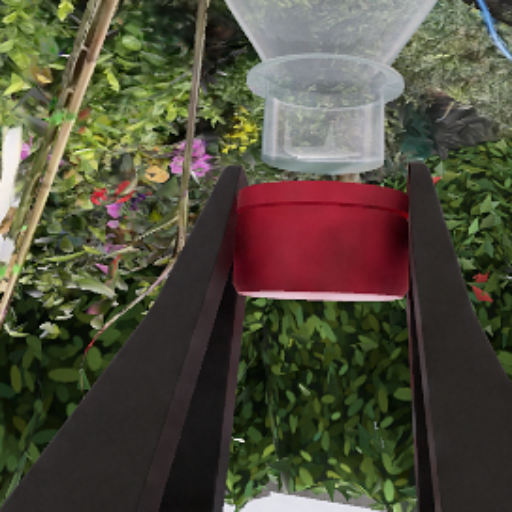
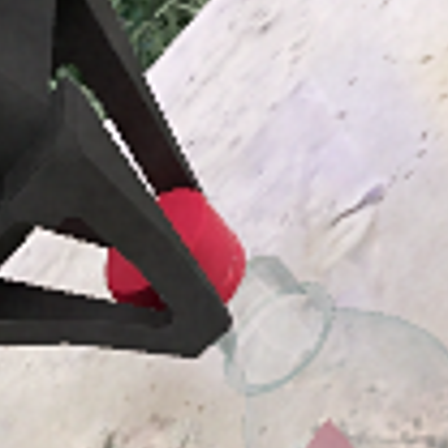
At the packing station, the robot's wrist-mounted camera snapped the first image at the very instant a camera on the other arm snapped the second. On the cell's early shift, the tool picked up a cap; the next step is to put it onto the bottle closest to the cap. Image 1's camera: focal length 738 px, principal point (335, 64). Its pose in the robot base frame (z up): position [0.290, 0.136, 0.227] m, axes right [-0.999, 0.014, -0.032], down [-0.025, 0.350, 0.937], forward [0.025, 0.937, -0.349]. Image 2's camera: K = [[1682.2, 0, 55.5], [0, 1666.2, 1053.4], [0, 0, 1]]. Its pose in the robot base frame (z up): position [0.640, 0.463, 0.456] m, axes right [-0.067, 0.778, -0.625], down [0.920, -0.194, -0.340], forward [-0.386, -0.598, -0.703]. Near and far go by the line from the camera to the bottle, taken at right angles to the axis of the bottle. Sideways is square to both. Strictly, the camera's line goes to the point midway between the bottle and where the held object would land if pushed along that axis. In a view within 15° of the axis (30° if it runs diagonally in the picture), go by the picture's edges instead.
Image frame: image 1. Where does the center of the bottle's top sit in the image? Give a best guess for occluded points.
(322, 161)
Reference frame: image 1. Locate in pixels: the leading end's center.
(323, 196)
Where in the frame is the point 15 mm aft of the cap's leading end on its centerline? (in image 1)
(321, 280)
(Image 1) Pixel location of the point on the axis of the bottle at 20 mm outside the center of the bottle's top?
(318, 262)
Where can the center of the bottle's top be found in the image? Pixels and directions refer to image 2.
(243, 297)
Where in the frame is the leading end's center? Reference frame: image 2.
(192, 289)
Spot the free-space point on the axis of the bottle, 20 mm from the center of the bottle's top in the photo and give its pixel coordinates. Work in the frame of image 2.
(198, 244)
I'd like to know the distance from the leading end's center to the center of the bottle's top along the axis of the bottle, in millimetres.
8.8 mm
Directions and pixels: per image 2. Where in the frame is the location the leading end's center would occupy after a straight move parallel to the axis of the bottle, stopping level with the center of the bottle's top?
(212, 311)
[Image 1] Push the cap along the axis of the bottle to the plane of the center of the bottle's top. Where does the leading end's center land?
(325, 150)
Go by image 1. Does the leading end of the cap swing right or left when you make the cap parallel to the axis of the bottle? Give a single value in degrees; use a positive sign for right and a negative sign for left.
0
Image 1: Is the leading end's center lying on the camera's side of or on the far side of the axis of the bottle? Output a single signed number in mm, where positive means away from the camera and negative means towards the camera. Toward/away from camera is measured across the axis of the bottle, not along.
-9.4
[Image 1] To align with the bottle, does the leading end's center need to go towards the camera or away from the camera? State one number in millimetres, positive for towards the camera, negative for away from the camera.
-9.4
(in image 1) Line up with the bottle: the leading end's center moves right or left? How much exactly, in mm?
left, 0.5 mm
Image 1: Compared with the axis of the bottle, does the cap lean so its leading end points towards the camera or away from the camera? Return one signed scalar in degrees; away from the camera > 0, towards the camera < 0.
-1
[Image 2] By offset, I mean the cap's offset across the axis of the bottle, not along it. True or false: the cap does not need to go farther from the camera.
True
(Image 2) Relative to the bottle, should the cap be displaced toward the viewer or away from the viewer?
Toward the viewer
